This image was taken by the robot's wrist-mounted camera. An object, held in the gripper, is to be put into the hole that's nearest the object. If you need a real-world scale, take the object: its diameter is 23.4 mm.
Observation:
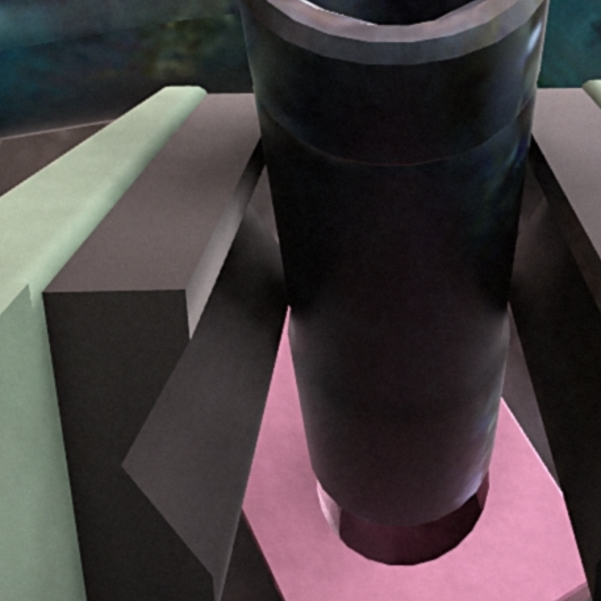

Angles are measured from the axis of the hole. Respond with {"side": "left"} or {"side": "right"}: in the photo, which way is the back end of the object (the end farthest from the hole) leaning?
{"side": "right"}
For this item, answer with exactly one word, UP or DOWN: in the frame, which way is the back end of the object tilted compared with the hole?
UP
